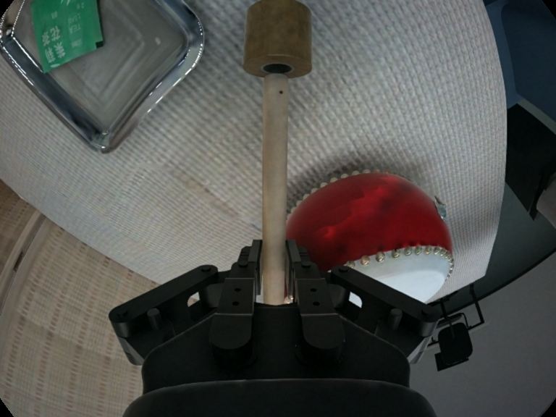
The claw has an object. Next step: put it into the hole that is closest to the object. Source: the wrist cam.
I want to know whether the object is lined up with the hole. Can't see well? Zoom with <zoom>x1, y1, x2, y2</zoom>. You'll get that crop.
<zoom>240, 50, 350, 160</zoom>
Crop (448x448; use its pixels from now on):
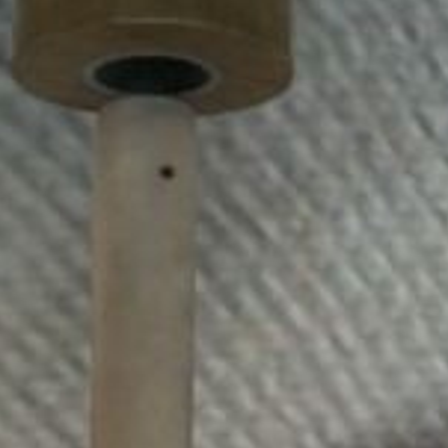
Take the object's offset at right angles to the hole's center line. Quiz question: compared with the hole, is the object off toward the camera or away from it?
Away from it
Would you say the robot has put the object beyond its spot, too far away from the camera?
Yes
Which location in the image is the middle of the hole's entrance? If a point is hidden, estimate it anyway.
[152, 76]
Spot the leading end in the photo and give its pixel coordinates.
[146, 107]
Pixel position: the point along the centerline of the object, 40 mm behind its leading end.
[142, 354]
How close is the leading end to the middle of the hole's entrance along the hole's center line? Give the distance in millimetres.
2.2 mm
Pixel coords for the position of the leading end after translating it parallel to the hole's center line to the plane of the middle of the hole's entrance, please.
[146, 94]
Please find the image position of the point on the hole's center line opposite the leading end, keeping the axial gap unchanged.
[151, 89]
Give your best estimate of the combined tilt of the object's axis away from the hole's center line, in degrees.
1 degree
